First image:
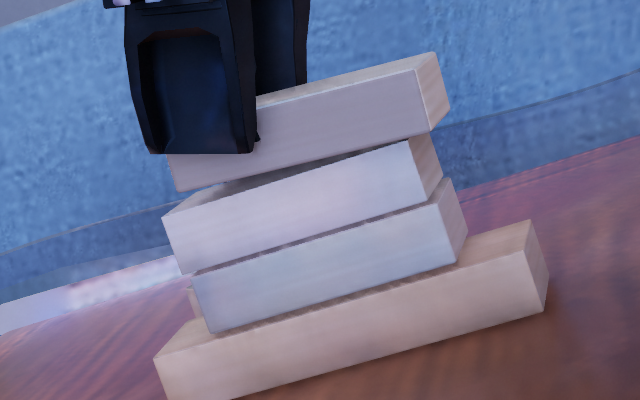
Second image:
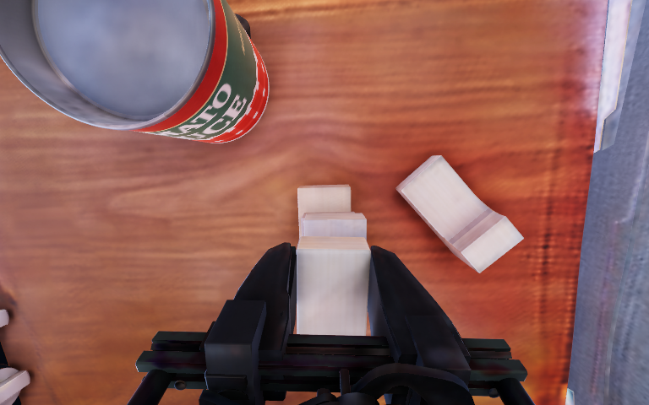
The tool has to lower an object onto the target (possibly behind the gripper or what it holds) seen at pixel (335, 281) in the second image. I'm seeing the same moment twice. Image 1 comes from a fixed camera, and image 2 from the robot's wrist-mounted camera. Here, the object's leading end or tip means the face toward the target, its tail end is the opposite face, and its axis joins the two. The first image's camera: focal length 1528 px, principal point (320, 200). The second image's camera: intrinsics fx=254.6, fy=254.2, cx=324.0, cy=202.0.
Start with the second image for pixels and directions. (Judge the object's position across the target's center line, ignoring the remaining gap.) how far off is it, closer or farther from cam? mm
farther, 7 mm
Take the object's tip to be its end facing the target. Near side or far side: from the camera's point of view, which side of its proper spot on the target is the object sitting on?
Far side
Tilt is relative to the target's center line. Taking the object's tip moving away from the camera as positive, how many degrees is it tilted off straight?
-4°
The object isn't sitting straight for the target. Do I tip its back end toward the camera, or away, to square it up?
Toward
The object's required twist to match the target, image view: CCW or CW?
CCW
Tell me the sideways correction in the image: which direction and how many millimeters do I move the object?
Right, 2 mm
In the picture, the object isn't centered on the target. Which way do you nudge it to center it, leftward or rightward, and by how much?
Rightward, 2 mm
